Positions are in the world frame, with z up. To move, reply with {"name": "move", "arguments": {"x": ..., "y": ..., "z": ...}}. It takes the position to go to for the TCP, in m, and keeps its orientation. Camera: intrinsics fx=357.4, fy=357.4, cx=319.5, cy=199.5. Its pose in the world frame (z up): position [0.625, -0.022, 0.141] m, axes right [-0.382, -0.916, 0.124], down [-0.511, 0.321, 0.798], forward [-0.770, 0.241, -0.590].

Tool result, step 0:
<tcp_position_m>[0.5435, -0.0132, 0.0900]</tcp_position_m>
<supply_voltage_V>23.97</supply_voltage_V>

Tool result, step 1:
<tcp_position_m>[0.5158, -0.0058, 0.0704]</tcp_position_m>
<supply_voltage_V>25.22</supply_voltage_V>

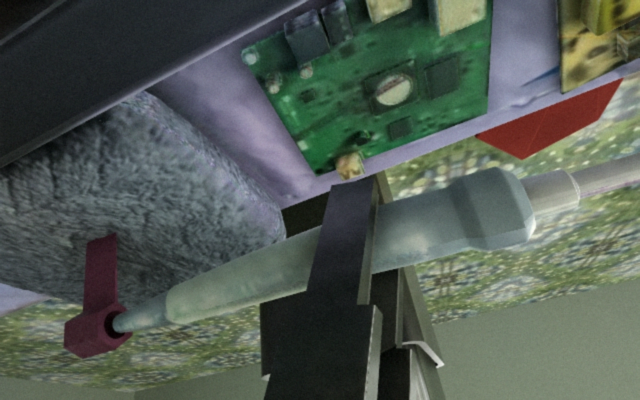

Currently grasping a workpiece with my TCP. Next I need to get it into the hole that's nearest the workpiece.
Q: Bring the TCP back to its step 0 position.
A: {"name": "move", "arguments": {"x": 0.5435, "y": -0.0132, "z": 0.0900}}
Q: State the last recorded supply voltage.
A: 25.22 V
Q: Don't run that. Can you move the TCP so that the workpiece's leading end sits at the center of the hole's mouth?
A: {"name": "move", "arguments": {"x": 0.5160, "y": -0.0037, "z": 0.0703}}
